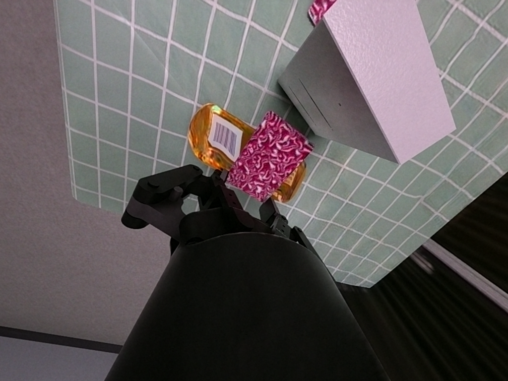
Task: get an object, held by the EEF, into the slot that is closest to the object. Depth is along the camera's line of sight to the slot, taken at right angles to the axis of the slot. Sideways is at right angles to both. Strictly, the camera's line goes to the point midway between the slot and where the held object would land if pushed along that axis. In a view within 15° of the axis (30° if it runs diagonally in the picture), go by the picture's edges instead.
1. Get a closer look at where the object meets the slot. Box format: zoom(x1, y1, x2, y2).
zoom(170, 60, 340, 230)
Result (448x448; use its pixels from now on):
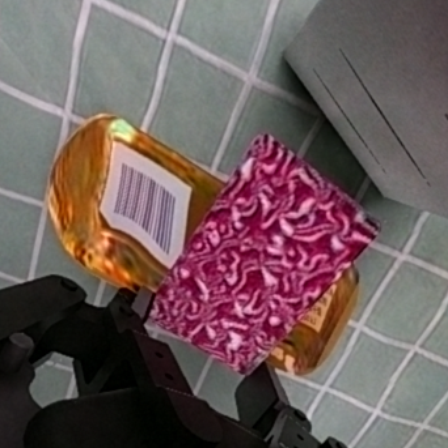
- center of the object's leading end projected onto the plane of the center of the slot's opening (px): (389,122)
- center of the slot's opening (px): (387,122)
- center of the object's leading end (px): (326,179)
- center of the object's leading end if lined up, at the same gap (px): (325,178)

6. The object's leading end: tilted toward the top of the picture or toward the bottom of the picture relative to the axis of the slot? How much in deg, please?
11 degrees up
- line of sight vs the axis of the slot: 74 degrees

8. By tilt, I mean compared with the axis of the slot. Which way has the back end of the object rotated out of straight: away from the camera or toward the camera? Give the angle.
Away from the camera, 10°

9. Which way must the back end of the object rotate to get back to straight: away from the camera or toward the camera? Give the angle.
Toward the camera, 10°
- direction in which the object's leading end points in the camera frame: [0.55, -0.69, -0.47]

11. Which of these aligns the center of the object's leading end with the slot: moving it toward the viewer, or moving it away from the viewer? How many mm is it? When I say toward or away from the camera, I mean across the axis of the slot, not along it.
1.9 mm away
